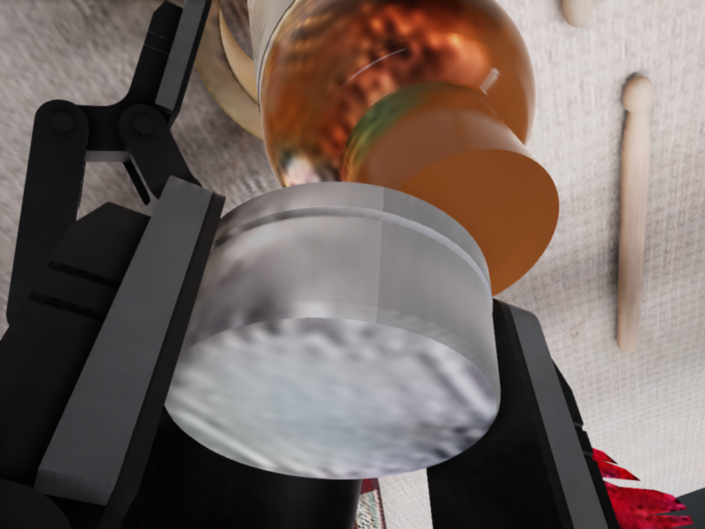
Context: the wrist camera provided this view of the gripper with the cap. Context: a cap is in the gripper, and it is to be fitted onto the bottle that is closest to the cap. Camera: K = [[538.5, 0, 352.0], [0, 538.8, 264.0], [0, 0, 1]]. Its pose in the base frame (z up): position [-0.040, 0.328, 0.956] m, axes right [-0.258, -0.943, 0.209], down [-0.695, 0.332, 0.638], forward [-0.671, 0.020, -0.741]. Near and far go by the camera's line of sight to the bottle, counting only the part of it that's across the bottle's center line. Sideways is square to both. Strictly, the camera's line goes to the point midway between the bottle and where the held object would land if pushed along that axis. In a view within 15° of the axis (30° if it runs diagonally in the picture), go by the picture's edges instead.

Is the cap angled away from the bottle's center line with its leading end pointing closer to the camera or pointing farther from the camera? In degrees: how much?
1° closer
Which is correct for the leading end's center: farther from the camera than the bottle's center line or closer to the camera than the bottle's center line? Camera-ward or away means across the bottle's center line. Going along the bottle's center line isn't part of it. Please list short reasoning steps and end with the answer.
Leading end at [341, 294], bottle at [464, 239]
Gap along the axis ≈ 12.4 mm
Pushed straight on, it lands at [326, 240]
Its miss has a component of 55.6 px closer to the camera
Scale that way ≈ 4.57 px/mm
Offset = 55.6 / 4.57 = 12.2 mm
=> closer
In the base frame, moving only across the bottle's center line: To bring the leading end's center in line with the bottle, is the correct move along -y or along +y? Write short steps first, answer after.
Move right ≈ 20.6 mm, along [0.11, -0.99, 0.00]
Move farther from the camera ≈ 12.1 mm, along [-0.99, -0.11, 0.00]
y: 20.6 × -0.99 + 12.1 × -0.11 = -21.7 mm
=> -y
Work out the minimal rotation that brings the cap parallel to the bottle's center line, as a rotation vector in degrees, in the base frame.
[15, 3, 0]
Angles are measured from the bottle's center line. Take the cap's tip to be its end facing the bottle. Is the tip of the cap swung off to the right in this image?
Yes.
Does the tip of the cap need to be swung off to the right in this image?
No.
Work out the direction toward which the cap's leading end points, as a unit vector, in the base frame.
[0.05, -0.26, -0.96]
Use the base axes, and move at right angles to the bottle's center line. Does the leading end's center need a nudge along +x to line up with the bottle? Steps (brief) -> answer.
Move right ≈ 20.6 mm, along [0.11, -0.99, 0.00]
Move farther from the camera ≈ 12.1 mm, along [-0.99, -0.11, 0.00]
x: 20.6 × 0.11 + 12.1 × -0.99 = -9.7 mm
=> no
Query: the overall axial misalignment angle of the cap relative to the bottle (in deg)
15
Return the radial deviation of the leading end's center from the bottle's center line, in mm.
23.9
